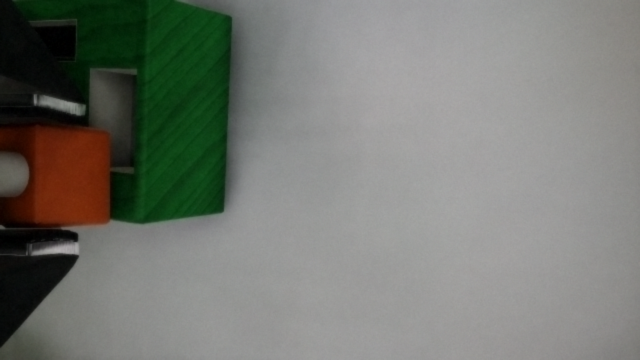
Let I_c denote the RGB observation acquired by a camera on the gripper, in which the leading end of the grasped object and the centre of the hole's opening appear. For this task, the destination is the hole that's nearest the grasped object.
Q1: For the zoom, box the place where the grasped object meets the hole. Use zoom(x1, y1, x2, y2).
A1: zoom(0, 30, 330, 360)
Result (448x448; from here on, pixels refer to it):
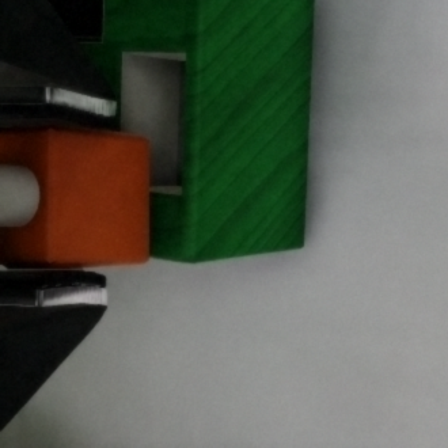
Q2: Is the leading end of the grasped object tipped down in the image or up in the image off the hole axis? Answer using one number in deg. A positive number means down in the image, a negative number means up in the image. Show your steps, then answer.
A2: Leading end at (128, 201)
20 mm back along its center line: (40, 197)
If it were straight, that would be at (38, 206)
The difference has a component of 9.1 px up in the image
At about 5.95 px/mm, that's 9.1 / 5.95 = 1.5 mm
Its tail end leans asin(1.5 / 20) = 4° that way, so its leading end points down in the image
So: 4
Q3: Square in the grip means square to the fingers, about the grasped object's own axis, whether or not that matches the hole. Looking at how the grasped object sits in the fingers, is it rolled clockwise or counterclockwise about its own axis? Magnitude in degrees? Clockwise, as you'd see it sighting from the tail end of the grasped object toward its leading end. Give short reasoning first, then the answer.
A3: Across its leading end, its midline runs from (128, 263) to (128, 140)
Square in the fingers, that would run from (126, 262) to (131, 140)
So it's rolled about 3° counterclockwise
So: Counterclockwise, 3°
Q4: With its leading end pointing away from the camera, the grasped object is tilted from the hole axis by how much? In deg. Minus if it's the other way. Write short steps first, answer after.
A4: Leading end at (128, 201)
20 mm back along its center line: (40, 197)
If it were straight, that would be at (38, 206)
The difference has a component of 1.7 px closer to the camera
At about 4.06 px/mm, that's 1.7 / 4.06 = 0.4 mm
Its tail end leans asin(0.4 / 20) = 1° that way, so its leading end points farther from the camera
So: 1
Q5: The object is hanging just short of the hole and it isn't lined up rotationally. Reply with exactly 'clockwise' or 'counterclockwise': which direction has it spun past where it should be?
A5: counterclockwise
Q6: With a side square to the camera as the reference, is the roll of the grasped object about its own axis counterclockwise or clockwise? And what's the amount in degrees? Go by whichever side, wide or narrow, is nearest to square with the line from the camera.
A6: Counterclockwise, 4°
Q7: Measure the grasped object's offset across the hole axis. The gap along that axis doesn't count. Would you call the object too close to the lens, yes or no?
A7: No
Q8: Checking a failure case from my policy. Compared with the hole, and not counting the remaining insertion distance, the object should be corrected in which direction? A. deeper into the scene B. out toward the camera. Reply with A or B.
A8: B
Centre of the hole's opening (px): (148, 122)
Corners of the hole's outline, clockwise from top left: (118, 50), (184, 50), (179, 197), (114, 190)
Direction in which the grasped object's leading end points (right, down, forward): [0.45, 0.03, 0.89]
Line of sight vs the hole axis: 45°
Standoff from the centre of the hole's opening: 1.5 mm
